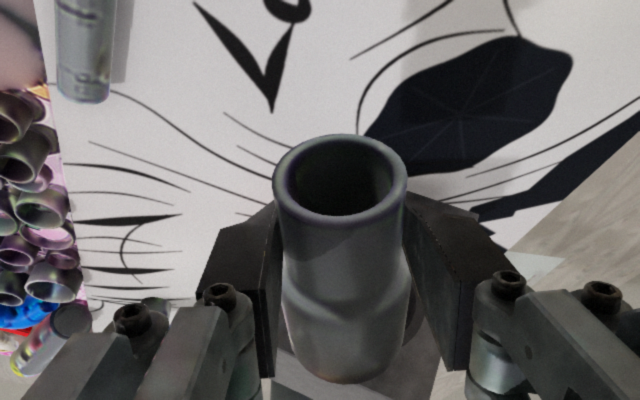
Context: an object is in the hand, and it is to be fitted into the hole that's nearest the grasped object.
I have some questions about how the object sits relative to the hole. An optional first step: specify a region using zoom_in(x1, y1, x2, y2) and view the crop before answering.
zoom_in(140, 50, 490, 400)
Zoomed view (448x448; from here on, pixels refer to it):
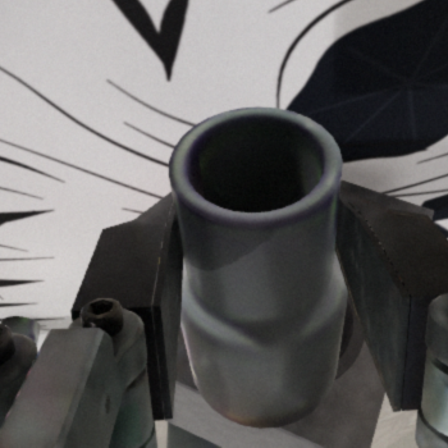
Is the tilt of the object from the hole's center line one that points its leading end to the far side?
no
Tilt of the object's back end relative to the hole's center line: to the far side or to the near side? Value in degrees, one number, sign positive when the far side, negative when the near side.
2
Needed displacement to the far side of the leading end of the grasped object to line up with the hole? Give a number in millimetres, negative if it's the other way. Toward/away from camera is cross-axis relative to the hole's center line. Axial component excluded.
30.3
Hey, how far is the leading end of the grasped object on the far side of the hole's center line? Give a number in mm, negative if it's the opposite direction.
-30.3
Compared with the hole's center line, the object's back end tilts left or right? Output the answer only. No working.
left
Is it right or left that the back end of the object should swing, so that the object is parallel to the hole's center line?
right
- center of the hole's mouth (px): x=289, y=315
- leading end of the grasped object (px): x=263, y=354
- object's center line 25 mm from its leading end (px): x=261, y=308
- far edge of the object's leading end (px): x=276, y=293
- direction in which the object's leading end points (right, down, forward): [0.07, 0.69, 0.72]
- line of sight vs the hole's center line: 29°
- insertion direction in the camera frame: [-0.03, 0.64, 0.77]
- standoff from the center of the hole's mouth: 28.7 mm
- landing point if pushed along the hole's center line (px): x=257, y=391
